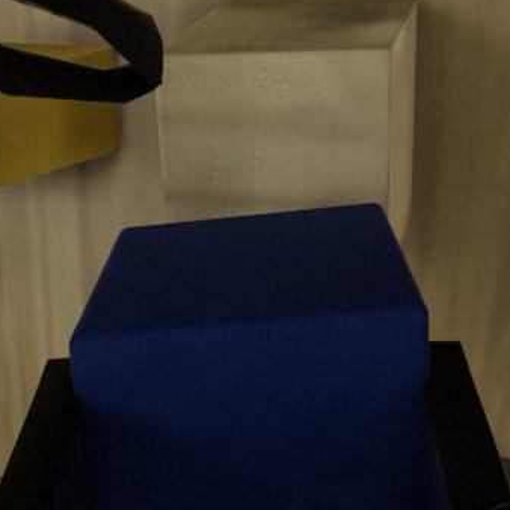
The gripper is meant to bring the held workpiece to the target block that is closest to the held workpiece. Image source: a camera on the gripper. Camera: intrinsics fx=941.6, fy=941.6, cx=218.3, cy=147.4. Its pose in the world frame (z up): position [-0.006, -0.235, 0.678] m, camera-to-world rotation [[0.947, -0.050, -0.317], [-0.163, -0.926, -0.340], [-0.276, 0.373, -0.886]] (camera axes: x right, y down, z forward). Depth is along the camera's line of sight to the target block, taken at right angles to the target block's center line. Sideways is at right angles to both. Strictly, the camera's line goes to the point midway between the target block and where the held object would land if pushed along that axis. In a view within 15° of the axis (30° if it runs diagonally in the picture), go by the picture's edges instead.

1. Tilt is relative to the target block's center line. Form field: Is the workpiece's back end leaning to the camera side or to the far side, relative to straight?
The back end leans 13° to the camera side.
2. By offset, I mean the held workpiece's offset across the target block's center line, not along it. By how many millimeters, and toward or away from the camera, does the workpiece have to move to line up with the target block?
13.0 mm toward the camera.
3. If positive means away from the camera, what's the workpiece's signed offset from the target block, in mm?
+13.0 mm
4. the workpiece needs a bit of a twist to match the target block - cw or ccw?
cw
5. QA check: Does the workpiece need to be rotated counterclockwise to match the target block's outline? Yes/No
No
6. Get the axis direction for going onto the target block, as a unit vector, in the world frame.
[0.00, 0.00, -1.00]
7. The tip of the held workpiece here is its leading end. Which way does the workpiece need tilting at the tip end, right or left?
Right
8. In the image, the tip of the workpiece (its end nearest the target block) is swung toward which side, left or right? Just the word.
left
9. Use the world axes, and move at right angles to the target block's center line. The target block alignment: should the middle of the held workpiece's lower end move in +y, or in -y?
+y
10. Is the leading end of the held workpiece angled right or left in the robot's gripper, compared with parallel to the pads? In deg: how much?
0 degrees
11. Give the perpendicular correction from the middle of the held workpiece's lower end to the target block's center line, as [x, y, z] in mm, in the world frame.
[-3.4, 17.3, 0.0]
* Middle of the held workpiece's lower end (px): [257, 337]
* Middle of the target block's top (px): [270, 183]
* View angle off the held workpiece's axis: 25 degrees
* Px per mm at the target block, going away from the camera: 3.9
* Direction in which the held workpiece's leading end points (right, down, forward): [0.06, -0.24, 0.97]
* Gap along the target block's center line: 36.8 mm
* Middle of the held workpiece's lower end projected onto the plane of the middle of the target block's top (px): [295, 250]
